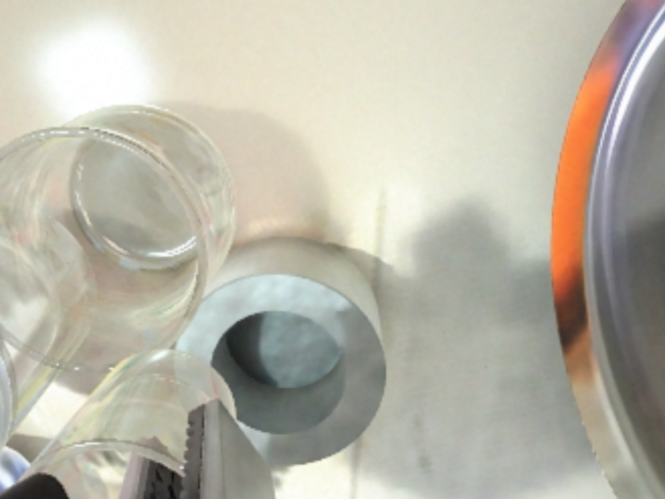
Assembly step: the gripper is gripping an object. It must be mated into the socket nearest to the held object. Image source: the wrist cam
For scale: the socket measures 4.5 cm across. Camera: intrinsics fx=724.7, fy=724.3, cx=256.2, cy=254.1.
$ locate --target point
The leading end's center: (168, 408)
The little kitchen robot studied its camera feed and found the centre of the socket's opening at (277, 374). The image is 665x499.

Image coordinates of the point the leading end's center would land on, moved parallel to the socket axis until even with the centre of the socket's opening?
(194, 349)
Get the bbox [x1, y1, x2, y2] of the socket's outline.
[210, 310, 346, 434]
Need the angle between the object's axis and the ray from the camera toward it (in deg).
31 degrees
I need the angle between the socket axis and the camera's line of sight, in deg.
27 degrees
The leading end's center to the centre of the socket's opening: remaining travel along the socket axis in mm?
39.2 mm
